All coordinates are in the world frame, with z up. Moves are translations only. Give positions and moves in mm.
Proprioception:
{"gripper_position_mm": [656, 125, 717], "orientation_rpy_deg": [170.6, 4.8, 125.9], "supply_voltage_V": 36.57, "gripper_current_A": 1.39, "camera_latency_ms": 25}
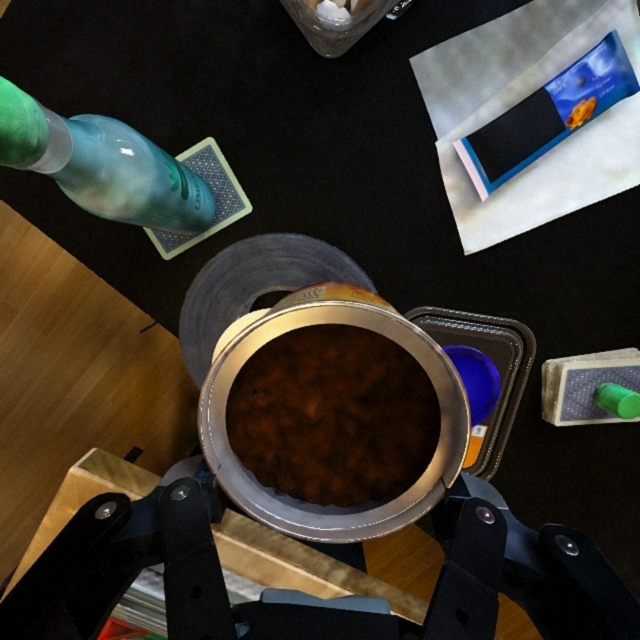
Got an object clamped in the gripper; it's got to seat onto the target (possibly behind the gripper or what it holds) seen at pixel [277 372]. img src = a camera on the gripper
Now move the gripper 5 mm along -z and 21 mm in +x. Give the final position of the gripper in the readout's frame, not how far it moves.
[677, 125, 712]
